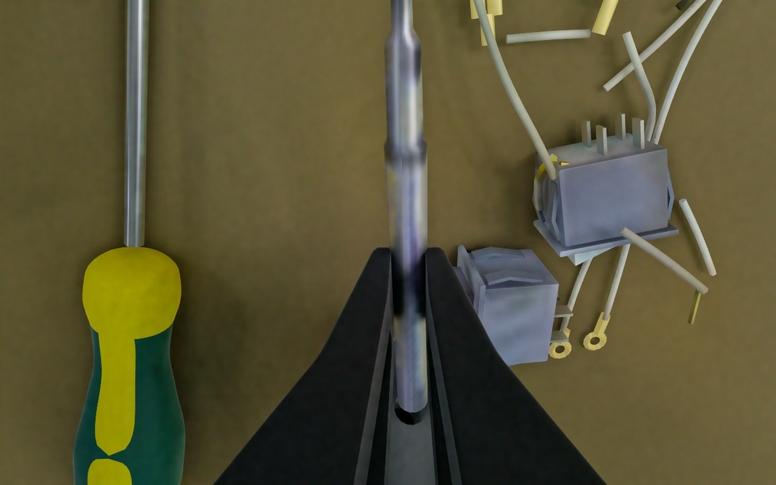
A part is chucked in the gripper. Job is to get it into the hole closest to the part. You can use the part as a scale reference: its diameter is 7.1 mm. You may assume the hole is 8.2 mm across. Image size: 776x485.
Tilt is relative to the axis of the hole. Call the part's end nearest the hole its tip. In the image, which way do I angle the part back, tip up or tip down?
Tip up

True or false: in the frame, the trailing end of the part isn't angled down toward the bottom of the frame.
True

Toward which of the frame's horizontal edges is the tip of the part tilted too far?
Toward the bottom edge

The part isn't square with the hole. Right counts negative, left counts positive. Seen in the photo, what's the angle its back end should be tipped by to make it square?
-9.4°

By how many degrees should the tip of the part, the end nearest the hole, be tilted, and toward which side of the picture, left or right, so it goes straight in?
9.4° to the left

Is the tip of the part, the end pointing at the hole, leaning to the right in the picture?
Yes
